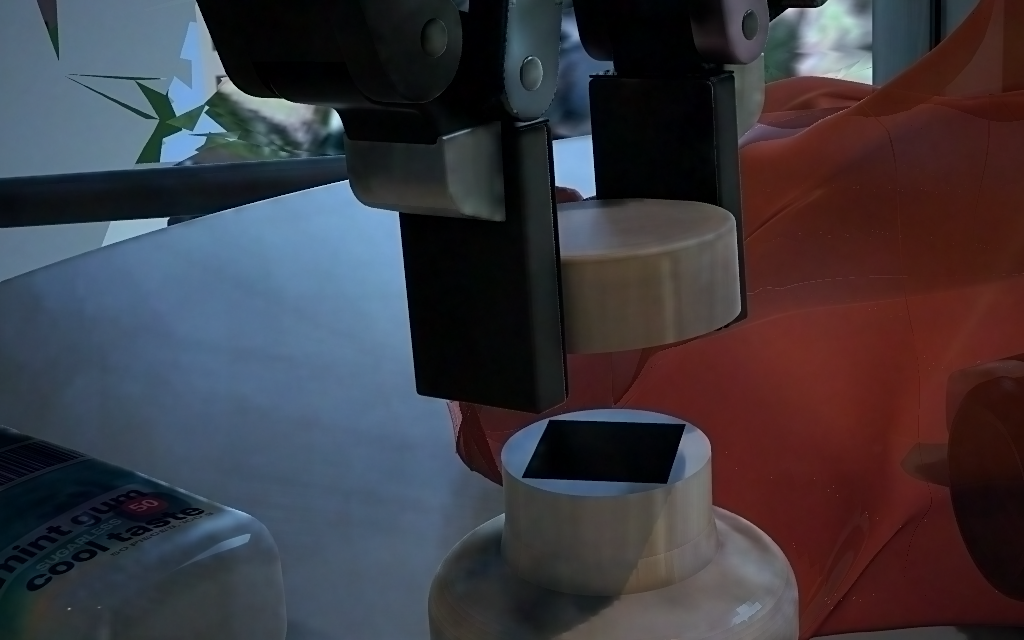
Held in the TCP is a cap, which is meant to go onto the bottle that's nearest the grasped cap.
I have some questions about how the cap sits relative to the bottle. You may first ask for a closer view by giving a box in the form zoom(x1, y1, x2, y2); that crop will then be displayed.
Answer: zoom(350, 110, 880, 640)
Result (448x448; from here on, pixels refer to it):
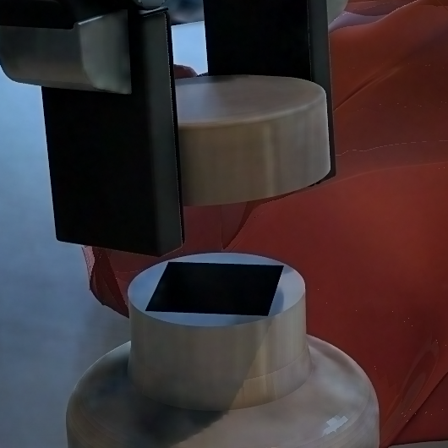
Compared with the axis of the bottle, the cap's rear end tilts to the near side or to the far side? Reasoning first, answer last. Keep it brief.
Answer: If it were straight, the cap would be seen about 70° from end-on
It's seen about 76° from end-on
Its rear end leans 76 - 70 = 6° to the far side, so its leading end points to the near side
=> Far side
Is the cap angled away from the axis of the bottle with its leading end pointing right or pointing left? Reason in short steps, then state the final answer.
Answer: Leading end at x=210, y=174
10 mm back along its center line: x=206, y=114
If it were straight, that would be at x=208, y=116
The difference has a component of 2.0 px left
At about 6.14 px/mm, that's 2.0 / 6.14 = 0.3 mm
Its rear end leans asin(0.3 / 10) = 2° that way, so its leading end points right
=> Right
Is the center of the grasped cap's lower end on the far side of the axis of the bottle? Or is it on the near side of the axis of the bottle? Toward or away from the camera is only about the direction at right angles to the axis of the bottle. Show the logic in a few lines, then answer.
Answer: Leading end at x=210, y=174, bottle at x=216, y=287
Gap along the axis ≈ 23.8 mm
Pushed straight on, it lands at x=216, y=305
Its miss has a component of 17.9 px to the near side
Scale that way ≈ 2.44 px/mm
Offset = 17.9 / 2.44 = 7.3 mm
=> Near side
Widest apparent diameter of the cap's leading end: 238 px
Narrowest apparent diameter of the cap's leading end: 58 px
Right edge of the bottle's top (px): x=306, y=284
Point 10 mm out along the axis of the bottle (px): x=213, y=234
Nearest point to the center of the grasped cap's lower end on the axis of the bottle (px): x=210, y=158
